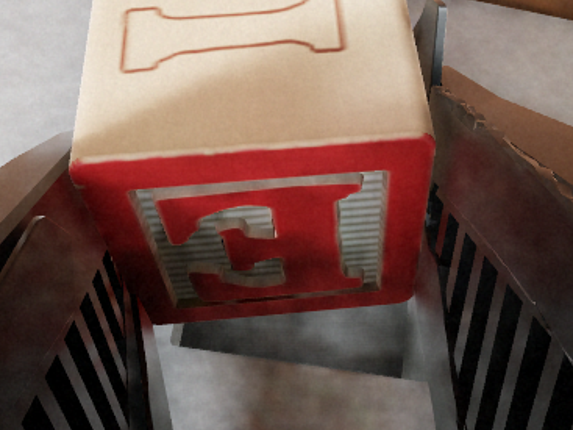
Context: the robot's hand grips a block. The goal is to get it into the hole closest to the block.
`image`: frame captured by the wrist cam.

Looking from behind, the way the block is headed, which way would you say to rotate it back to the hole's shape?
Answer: Clockwise.
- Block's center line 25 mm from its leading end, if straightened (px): [296, 105]
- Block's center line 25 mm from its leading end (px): [254, 58]
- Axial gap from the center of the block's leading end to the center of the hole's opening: 6 mm

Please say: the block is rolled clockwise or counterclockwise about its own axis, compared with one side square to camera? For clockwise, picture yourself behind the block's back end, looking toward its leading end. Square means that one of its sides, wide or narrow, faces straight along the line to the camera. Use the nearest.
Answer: Clockwise
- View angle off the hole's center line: 20.6 degrees

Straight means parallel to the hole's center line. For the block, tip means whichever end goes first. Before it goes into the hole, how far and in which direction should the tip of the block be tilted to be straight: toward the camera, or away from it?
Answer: 9.6° away from the camera

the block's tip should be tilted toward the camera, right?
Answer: no
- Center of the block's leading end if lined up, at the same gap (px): [326, 223]
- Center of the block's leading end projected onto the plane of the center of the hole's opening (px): [270, 222]
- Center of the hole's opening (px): [319, 240]
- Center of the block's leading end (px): [274, 204]
